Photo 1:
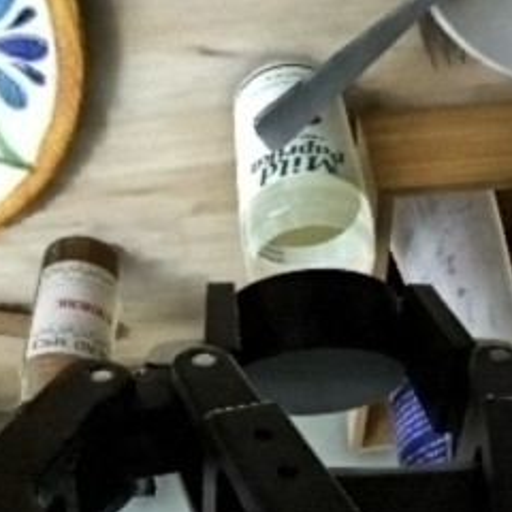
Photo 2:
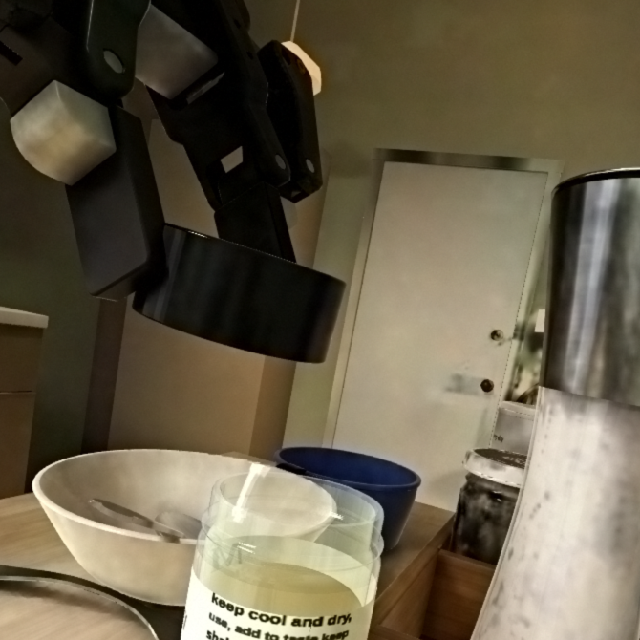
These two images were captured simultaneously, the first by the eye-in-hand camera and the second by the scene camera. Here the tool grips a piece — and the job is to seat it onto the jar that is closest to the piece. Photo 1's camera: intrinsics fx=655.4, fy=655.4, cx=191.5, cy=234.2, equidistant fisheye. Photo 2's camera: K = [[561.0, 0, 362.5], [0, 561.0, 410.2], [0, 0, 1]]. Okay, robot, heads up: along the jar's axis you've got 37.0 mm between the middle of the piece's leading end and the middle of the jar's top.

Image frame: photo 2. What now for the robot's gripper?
Tilt the piece's rear end 6 degrees to the left and 5 degrees away from the viewer, pivoting on its leading end. Move the piece 23 mm to the right and 9 mm toward the viewer. Then guide it straight on.
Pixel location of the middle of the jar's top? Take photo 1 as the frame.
(311,266)
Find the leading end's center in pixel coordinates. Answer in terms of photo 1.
(310,315)
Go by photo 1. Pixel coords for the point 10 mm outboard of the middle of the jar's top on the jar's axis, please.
(314,290)
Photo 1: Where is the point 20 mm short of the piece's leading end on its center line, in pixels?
(315,382)
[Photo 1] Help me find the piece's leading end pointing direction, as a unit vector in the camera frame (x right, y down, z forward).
[0.02, -0.82, 0.57]
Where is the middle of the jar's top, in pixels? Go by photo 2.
(300,495)
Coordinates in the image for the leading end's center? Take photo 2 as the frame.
(233,334)
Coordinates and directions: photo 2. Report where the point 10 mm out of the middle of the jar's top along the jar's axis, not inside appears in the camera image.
(307,457)
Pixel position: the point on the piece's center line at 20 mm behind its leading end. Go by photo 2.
(253,256)
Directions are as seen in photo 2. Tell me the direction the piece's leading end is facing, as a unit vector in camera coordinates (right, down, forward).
[-0.30, 0.94, 0.18]
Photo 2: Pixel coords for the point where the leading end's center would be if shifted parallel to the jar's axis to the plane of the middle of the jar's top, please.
(210,473)
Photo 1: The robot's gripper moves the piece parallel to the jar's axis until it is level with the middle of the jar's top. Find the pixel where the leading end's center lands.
(298,217)
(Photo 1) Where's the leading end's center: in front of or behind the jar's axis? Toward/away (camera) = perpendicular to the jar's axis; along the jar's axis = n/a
In front
